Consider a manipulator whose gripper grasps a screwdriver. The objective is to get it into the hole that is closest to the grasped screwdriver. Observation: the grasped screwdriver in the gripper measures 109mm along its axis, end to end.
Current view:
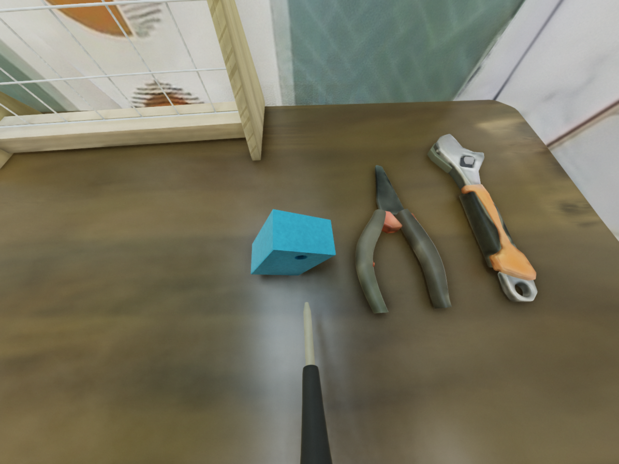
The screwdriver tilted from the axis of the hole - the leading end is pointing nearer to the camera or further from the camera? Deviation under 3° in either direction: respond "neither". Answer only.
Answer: Further

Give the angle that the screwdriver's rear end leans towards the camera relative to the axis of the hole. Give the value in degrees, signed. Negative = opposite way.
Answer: 26
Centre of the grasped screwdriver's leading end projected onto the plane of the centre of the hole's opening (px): [303, 258]
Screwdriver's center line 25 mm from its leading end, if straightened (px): [309, 348]
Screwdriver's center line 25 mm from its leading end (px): [309, 346]

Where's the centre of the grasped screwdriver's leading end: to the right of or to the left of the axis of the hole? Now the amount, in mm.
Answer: 1.6 mm right

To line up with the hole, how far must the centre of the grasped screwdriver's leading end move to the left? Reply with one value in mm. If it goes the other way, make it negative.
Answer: 1.6
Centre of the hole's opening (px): [301, 257]
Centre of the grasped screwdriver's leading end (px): [306, 302]
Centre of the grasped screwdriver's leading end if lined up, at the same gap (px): [304, 302]
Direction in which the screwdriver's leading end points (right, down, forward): [-0.07, -0.63, 0.77]
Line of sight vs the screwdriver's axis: 60°

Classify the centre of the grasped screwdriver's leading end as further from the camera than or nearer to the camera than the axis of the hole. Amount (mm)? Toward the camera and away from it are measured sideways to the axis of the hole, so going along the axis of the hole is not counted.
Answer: Can't tell exactly from this view: somewhere between 3.0 mm nearer and 7.0 mm further. I'd look again from closer, or from another side.
